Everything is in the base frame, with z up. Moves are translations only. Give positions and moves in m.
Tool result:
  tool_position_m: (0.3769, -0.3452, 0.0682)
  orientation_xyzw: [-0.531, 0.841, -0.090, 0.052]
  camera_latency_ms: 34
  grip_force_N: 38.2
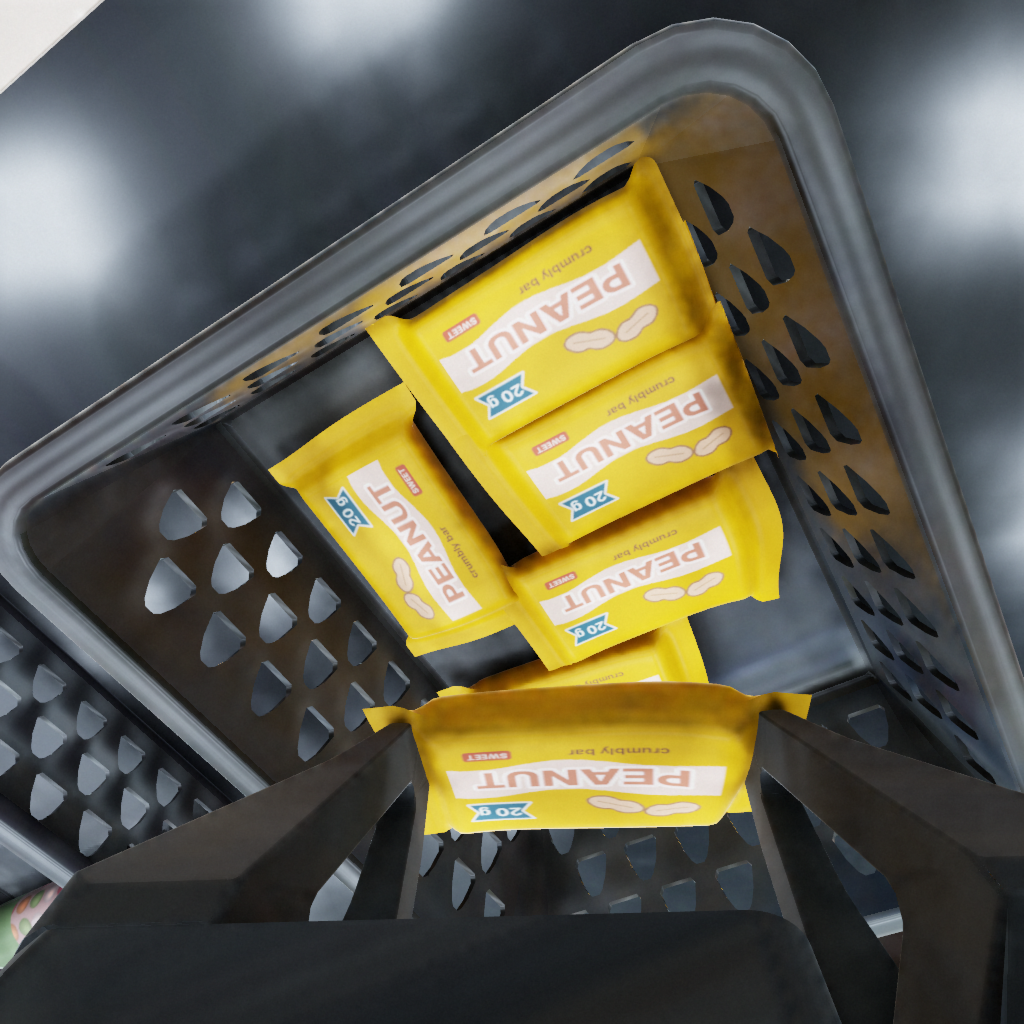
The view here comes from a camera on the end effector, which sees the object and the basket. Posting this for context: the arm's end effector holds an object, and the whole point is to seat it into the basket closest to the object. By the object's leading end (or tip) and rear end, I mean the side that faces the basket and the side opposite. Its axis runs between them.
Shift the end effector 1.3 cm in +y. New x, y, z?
(0.3769, -0.3322, 0.0682)

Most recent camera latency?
34 ms
